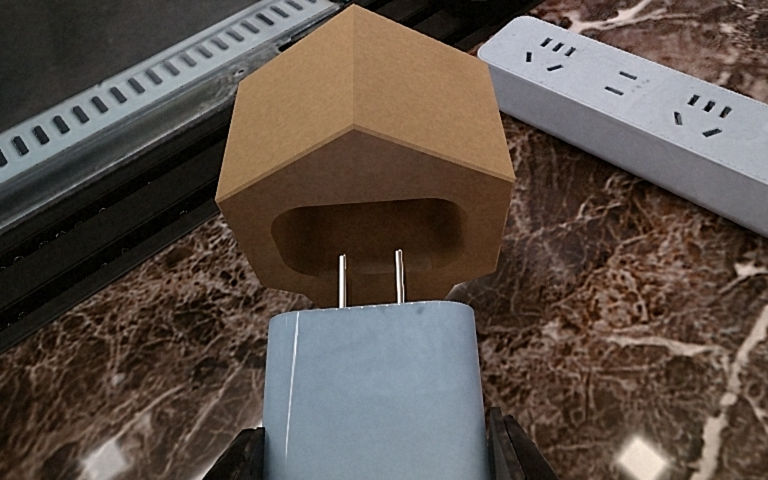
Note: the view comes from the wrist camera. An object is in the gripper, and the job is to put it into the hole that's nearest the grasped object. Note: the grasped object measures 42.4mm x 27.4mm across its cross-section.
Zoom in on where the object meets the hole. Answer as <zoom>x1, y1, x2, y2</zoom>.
<zoom>130, 80, 530, 480</zoom>
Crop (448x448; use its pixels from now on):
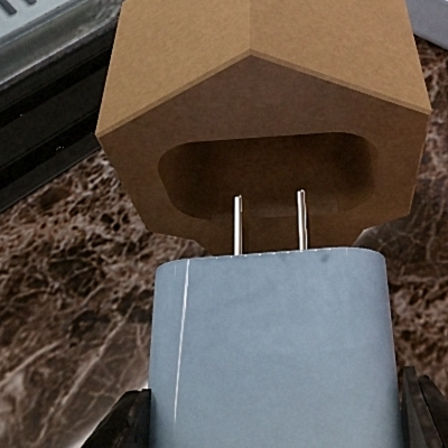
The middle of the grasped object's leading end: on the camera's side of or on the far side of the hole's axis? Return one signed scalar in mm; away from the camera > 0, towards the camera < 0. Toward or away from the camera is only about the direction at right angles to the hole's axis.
1.6
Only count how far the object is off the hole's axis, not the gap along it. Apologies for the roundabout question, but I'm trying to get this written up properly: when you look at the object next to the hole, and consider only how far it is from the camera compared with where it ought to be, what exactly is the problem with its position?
It's too far from the camera
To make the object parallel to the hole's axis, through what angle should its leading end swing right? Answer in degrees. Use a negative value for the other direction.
0
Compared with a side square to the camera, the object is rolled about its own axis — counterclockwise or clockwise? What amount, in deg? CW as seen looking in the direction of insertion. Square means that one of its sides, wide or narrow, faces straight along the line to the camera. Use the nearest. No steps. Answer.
Counterclockwise, 11 degrees
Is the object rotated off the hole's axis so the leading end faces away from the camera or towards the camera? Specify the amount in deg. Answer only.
Towards, 11 degrees
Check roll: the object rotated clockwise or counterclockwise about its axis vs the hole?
Counterclockwise
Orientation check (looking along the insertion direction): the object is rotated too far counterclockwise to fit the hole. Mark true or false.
True
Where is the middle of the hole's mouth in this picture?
(270, 180)
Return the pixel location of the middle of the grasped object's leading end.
(272, 195)
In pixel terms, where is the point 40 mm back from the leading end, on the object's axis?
(276, 407)
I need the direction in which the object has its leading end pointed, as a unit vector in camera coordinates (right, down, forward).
[-0.03, -0.91, 0.41]
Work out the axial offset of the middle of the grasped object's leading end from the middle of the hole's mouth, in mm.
2.5 mm
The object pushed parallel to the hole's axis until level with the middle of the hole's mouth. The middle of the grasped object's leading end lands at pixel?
(271, 185)
